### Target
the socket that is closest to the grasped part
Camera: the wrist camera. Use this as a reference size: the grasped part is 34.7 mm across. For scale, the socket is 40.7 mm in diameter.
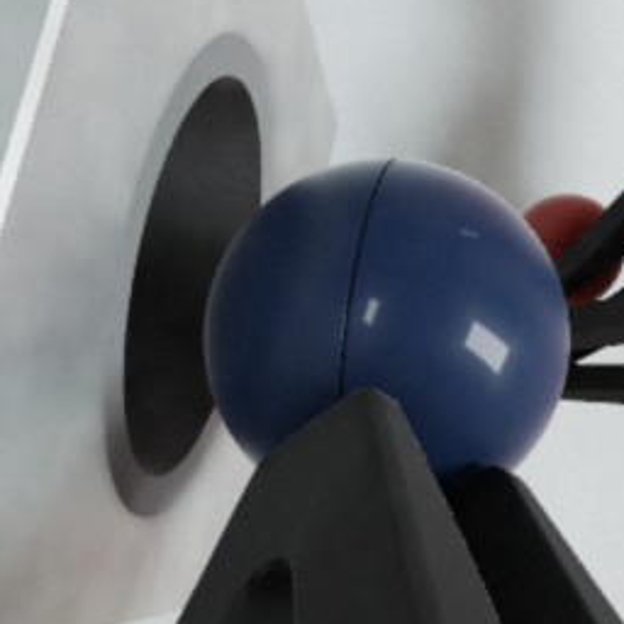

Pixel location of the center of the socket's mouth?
(203, 278)

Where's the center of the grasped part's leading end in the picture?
(215, 320)

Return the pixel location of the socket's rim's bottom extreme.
(163, 475)

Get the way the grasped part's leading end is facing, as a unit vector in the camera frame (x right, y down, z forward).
[-0.96, -0.10, 0.26]

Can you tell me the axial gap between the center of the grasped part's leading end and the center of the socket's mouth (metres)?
0.0022 m

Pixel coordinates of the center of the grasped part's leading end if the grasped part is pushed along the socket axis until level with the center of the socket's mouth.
(195, 316)

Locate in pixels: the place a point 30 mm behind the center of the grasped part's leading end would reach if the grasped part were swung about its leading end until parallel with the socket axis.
(512, 380)

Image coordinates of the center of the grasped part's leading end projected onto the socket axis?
(223, 282)

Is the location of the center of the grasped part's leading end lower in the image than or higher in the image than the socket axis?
Lower

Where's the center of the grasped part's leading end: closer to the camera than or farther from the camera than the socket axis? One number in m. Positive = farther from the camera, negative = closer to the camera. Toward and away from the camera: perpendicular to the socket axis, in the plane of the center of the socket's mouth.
-0.0001

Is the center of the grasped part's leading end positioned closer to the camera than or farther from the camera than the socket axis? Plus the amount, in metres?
Closer, 0.0001 m

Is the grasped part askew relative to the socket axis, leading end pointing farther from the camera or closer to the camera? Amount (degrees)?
Farther, 5°

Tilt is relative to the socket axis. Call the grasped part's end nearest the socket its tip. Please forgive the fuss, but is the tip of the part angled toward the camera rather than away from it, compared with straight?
No

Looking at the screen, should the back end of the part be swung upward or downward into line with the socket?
downward

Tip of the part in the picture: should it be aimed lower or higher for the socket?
higher

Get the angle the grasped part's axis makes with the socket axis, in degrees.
7°
